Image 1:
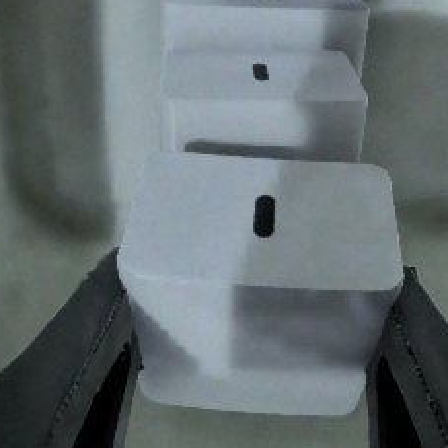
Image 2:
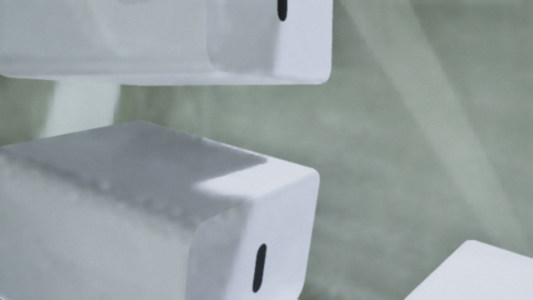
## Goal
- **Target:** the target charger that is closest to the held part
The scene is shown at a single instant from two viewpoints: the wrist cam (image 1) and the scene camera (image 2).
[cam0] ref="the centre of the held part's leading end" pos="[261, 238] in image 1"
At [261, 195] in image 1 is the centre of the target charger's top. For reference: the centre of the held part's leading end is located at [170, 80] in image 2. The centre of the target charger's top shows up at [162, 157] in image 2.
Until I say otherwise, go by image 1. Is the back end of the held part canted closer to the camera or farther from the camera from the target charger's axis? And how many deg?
Farther, 10 degrees

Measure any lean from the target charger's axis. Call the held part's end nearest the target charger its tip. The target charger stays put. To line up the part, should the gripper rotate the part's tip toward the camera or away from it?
Rotate the tip 10° away from the camera.

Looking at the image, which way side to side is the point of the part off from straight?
Right

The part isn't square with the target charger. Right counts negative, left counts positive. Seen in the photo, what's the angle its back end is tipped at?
9°

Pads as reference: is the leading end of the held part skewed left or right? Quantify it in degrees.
Right, 1 degree

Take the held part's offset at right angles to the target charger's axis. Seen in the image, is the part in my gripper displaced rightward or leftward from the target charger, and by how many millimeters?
Leftward, 1.1 mm

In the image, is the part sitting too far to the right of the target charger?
No

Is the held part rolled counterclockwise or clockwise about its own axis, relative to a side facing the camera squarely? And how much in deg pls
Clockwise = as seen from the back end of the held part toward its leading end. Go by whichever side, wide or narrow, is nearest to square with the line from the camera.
Clockwise, 1 degree
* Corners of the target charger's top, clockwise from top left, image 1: [162, 99], [367, 100], [343, 270], [167, 274]
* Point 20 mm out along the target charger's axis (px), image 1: [270, 260]
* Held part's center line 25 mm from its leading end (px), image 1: [253, 356]
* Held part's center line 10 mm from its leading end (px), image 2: [170, 20]
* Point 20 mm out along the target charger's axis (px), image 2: [172, 40]
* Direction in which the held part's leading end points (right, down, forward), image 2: [-0.01, 1.00, 0.06]
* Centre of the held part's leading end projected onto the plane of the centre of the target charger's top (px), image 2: [163, 155]
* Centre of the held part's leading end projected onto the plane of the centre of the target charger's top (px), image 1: [255, 198]
